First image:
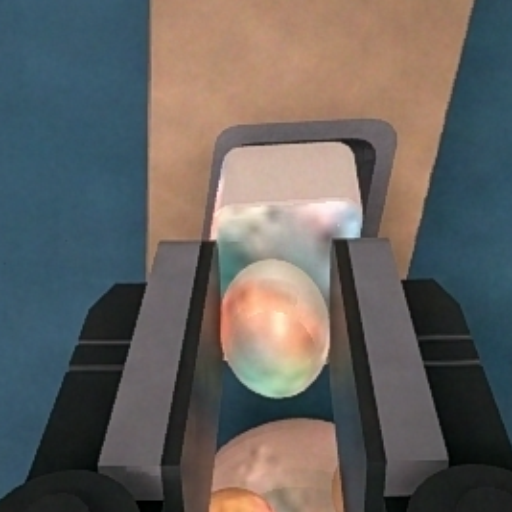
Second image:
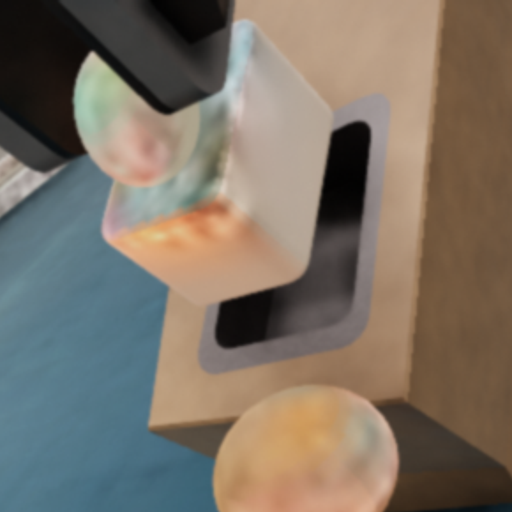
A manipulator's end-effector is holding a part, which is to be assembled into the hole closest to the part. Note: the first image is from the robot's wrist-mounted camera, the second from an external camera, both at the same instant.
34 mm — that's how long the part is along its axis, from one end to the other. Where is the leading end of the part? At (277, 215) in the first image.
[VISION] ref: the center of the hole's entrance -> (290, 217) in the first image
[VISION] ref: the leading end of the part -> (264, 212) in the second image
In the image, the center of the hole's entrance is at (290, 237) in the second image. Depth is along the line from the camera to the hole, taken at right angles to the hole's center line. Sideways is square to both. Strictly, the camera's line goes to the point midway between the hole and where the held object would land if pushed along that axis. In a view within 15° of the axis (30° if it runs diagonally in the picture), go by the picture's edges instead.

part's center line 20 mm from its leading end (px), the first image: (274, 290)
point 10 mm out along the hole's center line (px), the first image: (290, 254)
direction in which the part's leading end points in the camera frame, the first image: [0.01, -0.48, 0.88]
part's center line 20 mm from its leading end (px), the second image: (171, 128)
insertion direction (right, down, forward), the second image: [0.58, 0.23, 0.78]
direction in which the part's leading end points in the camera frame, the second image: [0.58, 0.31, 0.75]
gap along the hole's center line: 3.5 mm
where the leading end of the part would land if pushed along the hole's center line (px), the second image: (279, 223)
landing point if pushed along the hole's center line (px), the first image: (277, 203)

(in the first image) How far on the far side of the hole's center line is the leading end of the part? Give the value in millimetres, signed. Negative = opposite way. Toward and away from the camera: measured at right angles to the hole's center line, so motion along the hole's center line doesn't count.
-2.9

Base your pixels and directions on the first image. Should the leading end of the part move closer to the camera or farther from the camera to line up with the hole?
farther

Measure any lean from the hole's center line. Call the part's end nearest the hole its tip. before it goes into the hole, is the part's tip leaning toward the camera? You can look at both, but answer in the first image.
no

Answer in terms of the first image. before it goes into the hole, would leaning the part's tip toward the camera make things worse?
no

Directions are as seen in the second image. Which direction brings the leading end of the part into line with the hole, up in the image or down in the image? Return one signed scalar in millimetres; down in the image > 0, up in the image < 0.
+0.5
